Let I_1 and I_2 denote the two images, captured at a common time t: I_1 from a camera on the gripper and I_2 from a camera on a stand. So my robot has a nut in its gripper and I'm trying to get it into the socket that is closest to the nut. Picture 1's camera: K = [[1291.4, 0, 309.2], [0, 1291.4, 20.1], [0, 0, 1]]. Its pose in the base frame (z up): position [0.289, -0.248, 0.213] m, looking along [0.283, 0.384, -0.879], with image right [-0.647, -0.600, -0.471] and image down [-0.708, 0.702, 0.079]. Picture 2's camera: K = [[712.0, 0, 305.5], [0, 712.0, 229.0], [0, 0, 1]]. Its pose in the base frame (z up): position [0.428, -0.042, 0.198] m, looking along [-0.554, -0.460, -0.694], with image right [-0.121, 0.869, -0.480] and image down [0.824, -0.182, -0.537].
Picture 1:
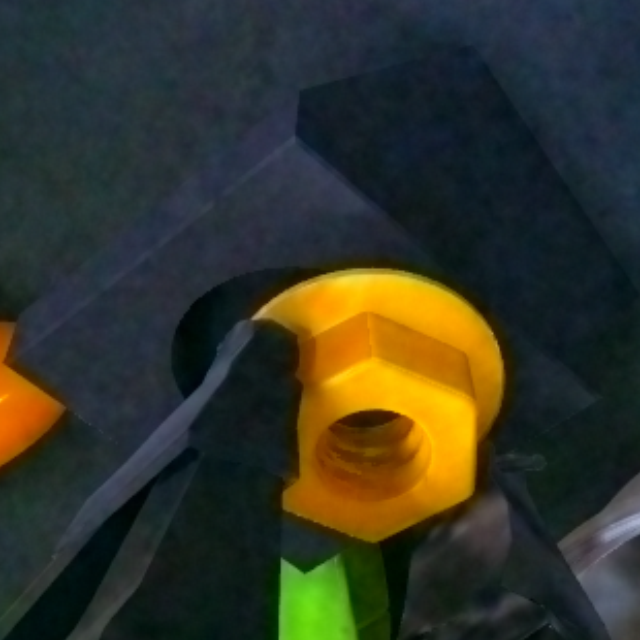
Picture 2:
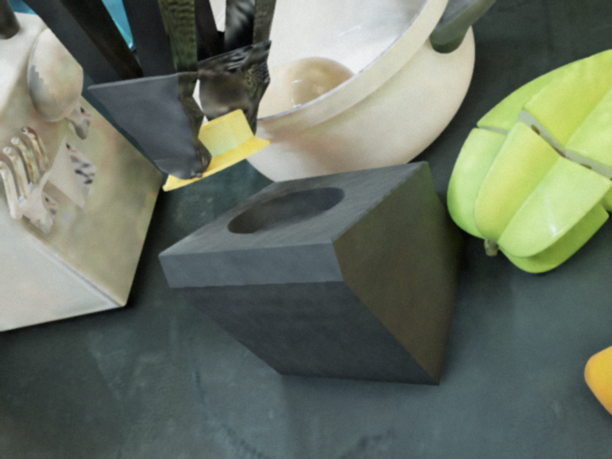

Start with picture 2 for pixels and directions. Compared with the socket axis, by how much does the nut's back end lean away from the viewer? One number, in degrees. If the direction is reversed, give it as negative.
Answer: 4

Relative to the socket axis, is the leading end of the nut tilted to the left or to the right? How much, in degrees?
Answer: 7° right

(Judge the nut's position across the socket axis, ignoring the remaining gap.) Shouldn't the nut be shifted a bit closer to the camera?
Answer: Yes

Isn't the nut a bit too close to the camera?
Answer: No
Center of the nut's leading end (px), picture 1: [364, 384]
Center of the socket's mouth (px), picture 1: [298, 365]
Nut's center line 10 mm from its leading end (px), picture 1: [371, 441]
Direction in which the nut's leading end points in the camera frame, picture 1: [-0.04, -0.41, 0.91]
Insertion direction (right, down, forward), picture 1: [0.05, -0.51, 0.86]
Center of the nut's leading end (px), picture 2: [217, 166]
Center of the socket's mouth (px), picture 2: [286, 209]
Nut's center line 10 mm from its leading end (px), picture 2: [202, 135]
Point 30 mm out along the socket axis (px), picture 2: [255, 111]
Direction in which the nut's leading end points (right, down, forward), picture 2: [0.40, 0.89, 0.21]
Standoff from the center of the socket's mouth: 17 mm
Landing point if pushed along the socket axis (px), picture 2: [234, 219]
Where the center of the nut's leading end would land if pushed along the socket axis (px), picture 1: [366, 289]

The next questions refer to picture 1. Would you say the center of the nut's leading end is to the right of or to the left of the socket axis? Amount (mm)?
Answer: 9 mm right
